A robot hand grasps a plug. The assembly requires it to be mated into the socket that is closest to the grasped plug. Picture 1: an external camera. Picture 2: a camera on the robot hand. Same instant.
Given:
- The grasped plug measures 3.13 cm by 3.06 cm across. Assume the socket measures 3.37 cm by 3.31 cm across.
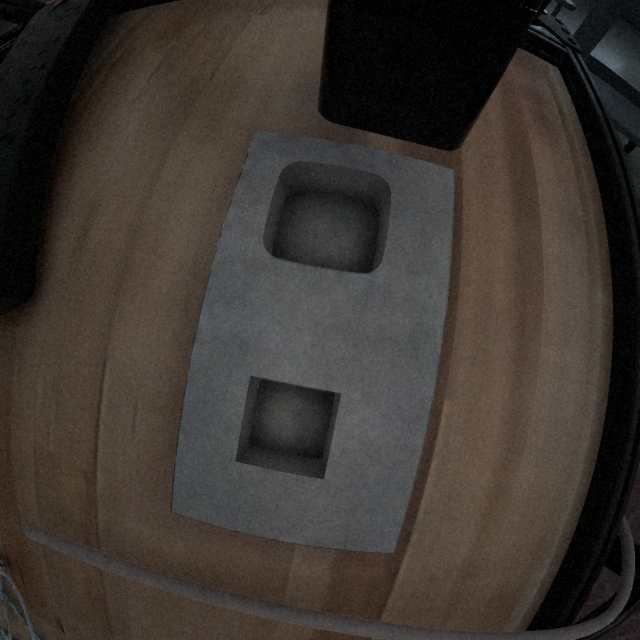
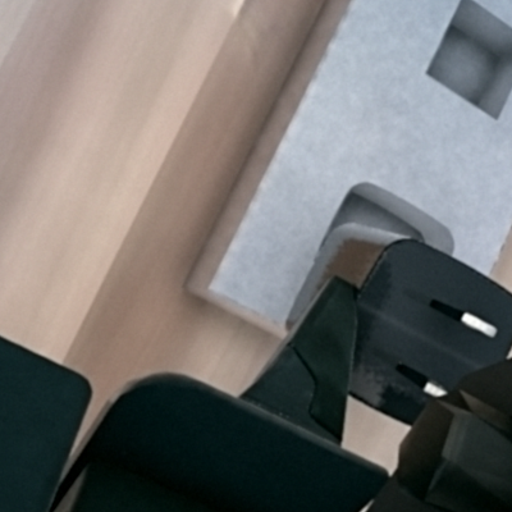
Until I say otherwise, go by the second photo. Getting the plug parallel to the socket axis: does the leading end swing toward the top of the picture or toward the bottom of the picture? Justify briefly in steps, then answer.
Leading end at (368, 307)
50 mm back along its center line: (453, 355)
If it were straight, that would be at (479, 316)
The difference has a component of 38.6 px toward the bottom of the picture
At about 6.04 px/mm, that's 38.6 / 6.04 = 6.4 mm
Its tail end leans asin(6.4 / 50) = 7° that way, so its leading end points toward the top of the picture
Final answer: Down

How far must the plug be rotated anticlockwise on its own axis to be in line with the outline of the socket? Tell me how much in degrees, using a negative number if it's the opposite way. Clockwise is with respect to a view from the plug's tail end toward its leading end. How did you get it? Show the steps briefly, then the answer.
Across its leading end, its midline runs from (334, 369) to (401, 245)
Matched to the socket, that would run from (334, 369) to (401, 245)
So it's rolled about 0°
Final answer: 0

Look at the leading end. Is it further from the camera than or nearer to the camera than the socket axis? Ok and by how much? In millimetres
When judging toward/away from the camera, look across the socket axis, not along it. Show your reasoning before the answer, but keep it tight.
The second photo: leading end at (368, 307), socket at (383, 261)
The first photo: leading end at (392, 99), socket at (329, 212)
Let g be the gap along the axis, d the offset away from the second photo's camera, and s the offset downward in the second photo
s ≈ 10.8 mm
In the second photo it looks -3.7 mm out along the axis: 0.38 g + 0.92 d - 0.06 s = -3.7
In the first photo it looks 28.2 mm out along the axis: 0.46 g - 0.33 d + 0.82 s = 28.2
Solving: g = 30.6 mm, d = -16.0 mm
Final answer: 16.0 mm nearer

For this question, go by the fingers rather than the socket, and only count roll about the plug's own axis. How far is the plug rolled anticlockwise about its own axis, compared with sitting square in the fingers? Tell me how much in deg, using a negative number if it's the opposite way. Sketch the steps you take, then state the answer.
Across its leading end, its midline runs from (334, 369) to (401, 245)
Square in the fingers, that would run from (333, 369) to (402, 245)
So it's rolled about 1° anticlockwise
Final answer: 1

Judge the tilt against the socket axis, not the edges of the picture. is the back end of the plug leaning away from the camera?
no

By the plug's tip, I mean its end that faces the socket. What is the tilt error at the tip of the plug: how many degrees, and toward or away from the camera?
5° away from the camera
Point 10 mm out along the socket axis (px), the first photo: (331, 194)
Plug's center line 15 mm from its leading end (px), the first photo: (410, 42)
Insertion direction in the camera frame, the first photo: [-0.02, 0.13, 0.99]
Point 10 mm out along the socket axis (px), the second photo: (399, 260)
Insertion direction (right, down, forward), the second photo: [-0.34, -0.07, 0.94]
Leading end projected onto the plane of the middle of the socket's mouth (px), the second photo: (322, 303)
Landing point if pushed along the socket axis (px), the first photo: (371, 171)
